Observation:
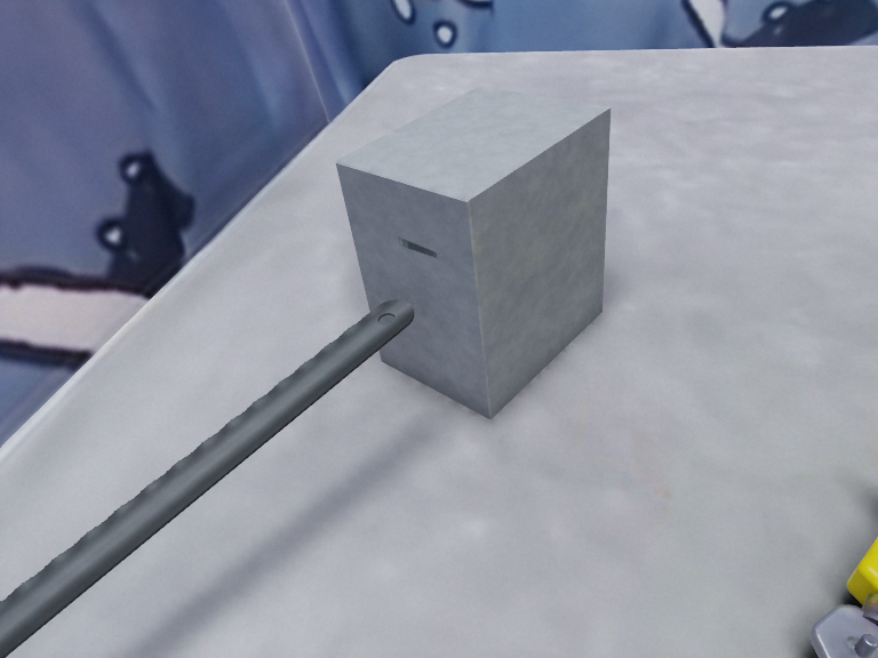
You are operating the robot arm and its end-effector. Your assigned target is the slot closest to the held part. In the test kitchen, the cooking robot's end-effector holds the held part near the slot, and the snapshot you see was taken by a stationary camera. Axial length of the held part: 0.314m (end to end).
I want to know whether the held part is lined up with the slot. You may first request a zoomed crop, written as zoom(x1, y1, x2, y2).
zoom(280, 160, 560, 440)
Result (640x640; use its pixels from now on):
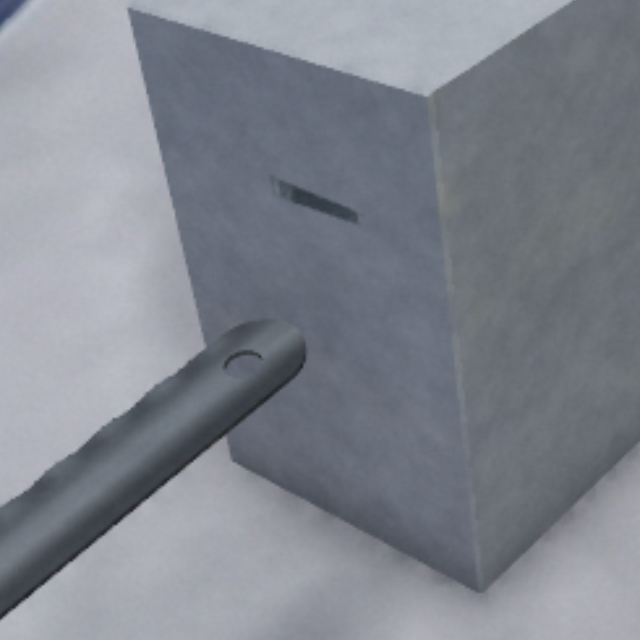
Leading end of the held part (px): (292, 327)
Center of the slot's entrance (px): (317, 204)
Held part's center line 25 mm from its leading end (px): (103, 479)
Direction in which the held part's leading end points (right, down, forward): [0.69, -0.59, 0.42]
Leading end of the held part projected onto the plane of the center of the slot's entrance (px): (381, 262)
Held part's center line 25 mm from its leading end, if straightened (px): (106, 464)

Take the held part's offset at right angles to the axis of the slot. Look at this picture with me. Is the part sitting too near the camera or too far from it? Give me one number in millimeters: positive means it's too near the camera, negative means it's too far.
+4 mm

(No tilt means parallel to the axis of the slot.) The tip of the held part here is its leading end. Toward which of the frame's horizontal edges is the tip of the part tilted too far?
Toward the top edge

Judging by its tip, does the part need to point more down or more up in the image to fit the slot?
down

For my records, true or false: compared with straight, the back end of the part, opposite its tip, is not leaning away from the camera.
False

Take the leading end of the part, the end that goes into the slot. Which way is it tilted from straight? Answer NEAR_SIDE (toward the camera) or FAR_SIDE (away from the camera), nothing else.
NEAR_SIDE

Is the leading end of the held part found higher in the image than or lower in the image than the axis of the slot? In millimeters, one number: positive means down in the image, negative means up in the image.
9

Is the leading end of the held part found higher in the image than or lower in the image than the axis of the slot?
Lower
